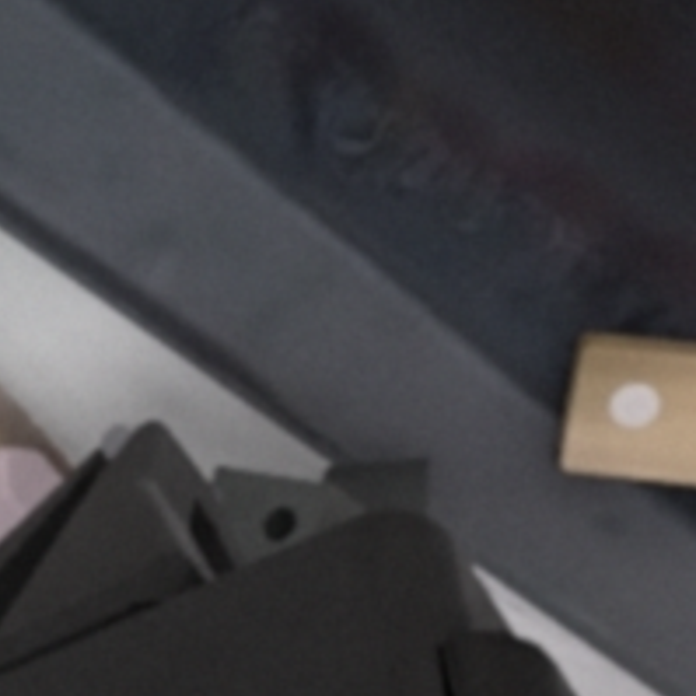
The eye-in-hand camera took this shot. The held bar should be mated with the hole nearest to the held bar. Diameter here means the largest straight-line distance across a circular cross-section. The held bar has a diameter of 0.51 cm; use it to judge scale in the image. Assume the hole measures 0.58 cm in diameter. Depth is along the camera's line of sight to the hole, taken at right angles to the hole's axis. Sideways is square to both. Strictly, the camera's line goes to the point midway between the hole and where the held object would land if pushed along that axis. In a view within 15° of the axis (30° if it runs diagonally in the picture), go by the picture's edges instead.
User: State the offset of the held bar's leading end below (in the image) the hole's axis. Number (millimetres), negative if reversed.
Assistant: 4

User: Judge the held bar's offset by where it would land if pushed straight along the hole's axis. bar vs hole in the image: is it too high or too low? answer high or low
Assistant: low

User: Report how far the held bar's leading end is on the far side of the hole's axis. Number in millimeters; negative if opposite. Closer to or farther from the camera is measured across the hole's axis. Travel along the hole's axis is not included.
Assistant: 5

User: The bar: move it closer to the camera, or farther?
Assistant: Closer

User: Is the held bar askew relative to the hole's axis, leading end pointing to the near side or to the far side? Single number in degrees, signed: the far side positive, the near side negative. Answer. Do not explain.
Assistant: 7.4

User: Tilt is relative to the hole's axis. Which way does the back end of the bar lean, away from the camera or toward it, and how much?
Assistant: Toward the camera, 7.4 degrees.
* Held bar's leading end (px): (206, 502)
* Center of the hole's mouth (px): (280, 524)
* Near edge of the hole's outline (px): (293, 533)
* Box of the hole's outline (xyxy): [263, 506, 297, 542]
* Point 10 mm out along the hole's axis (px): (245, 499)
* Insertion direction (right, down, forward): [0.59, 0.37, 0.72]
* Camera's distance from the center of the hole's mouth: 22.0 cm
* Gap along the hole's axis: 10 mm
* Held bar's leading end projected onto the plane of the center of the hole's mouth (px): (243, 527)
